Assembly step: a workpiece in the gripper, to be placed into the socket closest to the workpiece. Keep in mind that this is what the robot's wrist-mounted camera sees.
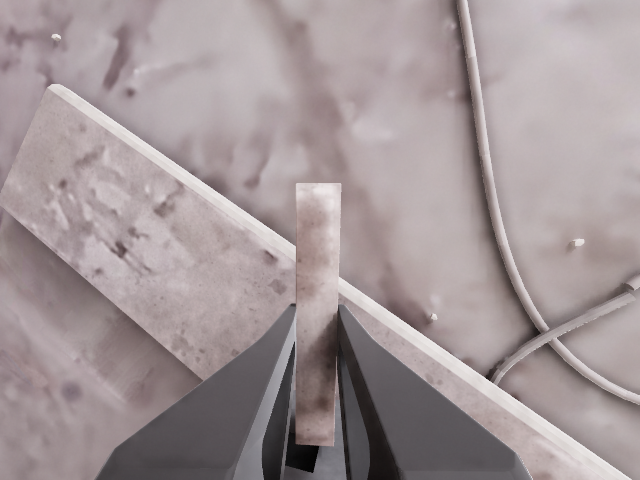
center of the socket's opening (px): (297, 450)
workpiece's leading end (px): (315, 430)
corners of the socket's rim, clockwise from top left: (284, 430), (320, 440), (313, 473), (271, 461)
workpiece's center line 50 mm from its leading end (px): (317, 324)
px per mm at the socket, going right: 2.3
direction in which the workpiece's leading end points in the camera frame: [-0.02, 0.99, 0.17]
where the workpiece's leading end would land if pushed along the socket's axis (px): (313, 447)
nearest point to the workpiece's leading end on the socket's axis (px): (299, 433)

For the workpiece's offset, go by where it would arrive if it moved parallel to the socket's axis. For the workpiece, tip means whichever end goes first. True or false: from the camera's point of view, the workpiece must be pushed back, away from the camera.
False

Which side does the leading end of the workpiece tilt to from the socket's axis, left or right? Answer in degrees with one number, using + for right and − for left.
+5

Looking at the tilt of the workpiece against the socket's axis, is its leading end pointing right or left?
right

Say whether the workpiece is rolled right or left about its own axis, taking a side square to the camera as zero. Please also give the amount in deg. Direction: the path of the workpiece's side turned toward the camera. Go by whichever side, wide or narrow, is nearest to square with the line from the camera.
left, 2 deg

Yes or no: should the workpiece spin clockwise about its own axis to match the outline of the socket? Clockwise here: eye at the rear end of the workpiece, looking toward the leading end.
yes

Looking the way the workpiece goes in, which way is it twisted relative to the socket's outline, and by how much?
Counterclockwise, 9°

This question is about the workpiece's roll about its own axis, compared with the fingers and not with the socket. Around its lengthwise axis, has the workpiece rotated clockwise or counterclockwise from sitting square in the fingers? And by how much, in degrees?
clockwise, 2 deg

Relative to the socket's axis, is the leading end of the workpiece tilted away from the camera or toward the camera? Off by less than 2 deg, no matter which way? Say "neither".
away

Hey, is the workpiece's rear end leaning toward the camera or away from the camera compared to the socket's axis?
toward
